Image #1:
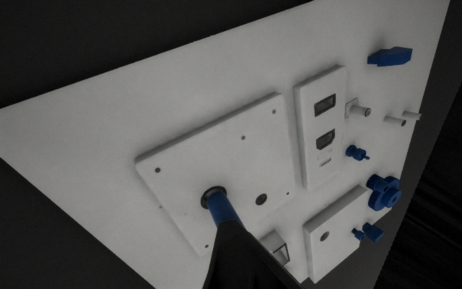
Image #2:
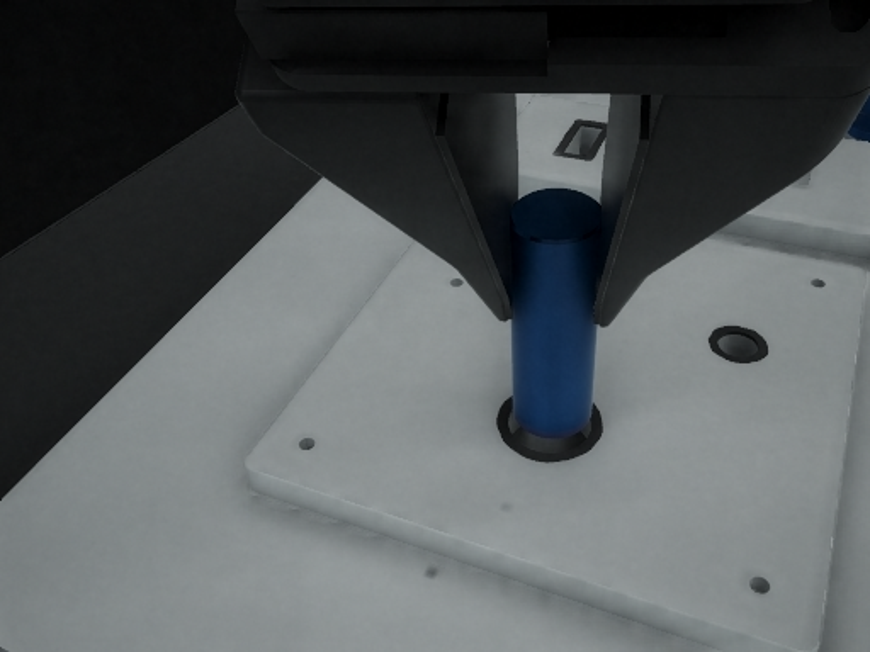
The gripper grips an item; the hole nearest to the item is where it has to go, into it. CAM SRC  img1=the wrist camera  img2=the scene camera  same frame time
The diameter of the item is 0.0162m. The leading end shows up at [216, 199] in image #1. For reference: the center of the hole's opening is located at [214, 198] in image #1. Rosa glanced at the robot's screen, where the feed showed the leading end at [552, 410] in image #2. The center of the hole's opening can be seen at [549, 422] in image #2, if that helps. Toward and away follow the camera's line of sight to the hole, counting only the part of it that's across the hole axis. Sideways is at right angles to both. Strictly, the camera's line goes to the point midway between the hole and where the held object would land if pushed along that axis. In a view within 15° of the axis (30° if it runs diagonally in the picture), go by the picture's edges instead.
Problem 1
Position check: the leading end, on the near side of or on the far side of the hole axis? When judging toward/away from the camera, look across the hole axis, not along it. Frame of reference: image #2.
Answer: Far side
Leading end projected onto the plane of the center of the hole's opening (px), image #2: [551, 419]
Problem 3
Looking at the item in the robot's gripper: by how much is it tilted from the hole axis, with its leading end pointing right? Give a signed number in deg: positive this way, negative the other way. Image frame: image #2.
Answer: 1
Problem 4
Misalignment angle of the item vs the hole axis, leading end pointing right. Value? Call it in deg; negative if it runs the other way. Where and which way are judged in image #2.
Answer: 1
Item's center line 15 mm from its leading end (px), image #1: [223, 213]
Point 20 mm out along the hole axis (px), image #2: [552, 350]
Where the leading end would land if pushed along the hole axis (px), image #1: [215, 197]
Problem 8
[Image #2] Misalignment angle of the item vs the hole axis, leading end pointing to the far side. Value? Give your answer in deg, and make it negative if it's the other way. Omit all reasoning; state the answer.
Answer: 3
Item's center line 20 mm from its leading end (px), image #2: [553, 340]
